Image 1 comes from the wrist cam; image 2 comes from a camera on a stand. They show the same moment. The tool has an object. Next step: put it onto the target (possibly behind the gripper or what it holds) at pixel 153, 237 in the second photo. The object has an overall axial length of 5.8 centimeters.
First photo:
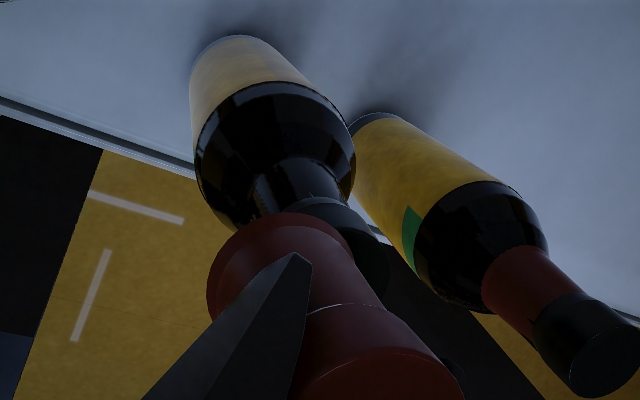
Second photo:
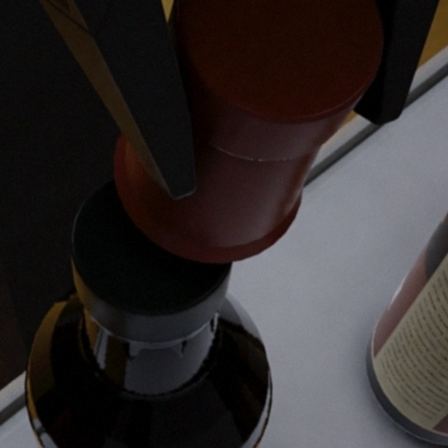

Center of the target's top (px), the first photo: [333, 284]
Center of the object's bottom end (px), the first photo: [284, 287]
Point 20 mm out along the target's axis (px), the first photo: [357, 330]
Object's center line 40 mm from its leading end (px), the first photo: [337, 379]
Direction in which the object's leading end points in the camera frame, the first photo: [-0.30, -0.25, 0.92]
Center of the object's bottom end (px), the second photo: [210, 172]
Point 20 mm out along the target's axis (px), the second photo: [154, 191]
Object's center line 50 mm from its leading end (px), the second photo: [271, 51]
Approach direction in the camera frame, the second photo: [-0.06, 0.34, 0.94]
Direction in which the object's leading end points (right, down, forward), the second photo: [-0.19, 0.24, 0.95]
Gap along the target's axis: 7 mm
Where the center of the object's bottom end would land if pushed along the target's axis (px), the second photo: [207, 189]
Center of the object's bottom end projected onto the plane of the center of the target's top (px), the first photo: [279, 272]

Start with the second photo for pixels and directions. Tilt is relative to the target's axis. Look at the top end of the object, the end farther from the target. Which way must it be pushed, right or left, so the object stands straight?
Left

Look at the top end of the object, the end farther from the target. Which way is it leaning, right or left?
Right

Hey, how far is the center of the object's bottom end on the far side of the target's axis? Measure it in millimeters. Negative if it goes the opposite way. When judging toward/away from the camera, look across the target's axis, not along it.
12

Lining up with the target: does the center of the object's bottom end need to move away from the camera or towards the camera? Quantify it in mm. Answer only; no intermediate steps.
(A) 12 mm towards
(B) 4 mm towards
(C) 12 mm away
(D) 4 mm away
A

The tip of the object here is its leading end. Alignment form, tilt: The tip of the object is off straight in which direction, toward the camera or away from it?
The tip is off straight by 6° away from the camera.

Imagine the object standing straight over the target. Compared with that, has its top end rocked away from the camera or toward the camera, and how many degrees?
Toward the camera, 6 degrees.
